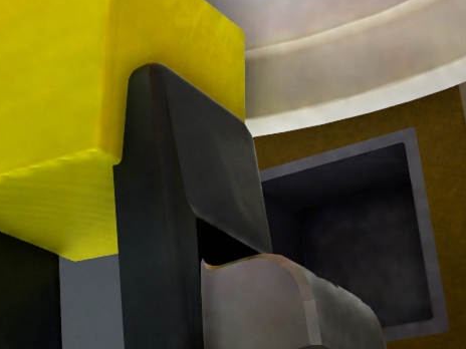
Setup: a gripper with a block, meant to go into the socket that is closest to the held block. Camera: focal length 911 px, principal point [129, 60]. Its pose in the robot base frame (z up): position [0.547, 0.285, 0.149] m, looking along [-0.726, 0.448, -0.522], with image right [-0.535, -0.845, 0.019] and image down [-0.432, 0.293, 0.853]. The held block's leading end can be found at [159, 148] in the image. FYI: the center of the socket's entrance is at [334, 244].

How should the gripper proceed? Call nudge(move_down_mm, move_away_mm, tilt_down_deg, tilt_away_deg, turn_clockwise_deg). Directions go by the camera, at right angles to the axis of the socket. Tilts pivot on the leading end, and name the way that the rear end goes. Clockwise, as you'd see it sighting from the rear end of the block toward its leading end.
nudge(0.2, -2.2, 1, 0, -3)
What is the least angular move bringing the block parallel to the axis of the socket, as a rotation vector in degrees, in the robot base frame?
[0, -1, 0]
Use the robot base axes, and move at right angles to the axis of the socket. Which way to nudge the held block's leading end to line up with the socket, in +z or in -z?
+z
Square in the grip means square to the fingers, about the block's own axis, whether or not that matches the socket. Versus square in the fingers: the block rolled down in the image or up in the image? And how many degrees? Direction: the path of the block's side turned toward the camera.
11° down
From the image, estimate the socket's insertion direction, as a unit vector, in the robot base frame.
[-0.99, -0.11, 0.00]
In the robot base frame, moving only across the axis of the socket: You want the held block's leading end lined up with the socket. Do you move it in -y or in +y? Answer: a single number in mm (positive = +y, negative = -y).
-1.6
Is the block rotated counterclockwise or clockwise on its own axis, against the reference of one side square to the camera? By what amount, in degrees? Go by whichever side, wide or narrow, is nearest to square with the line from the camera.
35° counterclockwise
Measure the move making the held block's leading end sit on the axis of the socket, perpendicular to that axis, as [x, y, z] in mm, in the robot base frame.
[0.2, -1.6, 1.5]
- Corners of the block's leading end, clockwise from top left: [89, 82], [246, 30], [247, 230], [74, 262]
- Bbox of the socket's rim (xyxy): [253, 141, 433, 347]
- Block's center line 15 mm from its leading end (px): [92, 109]
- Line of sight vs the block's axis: 44°
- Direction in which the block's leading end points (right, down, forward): [0.63, 0.41, 0.67]
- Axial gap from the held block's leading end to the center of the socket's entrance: 50.2 mm
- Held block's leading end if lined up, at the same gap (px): [168, 154]
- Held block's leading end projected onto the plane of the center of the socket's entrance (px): [325, 238]
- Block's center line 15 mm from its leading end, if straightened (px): [92, 111]
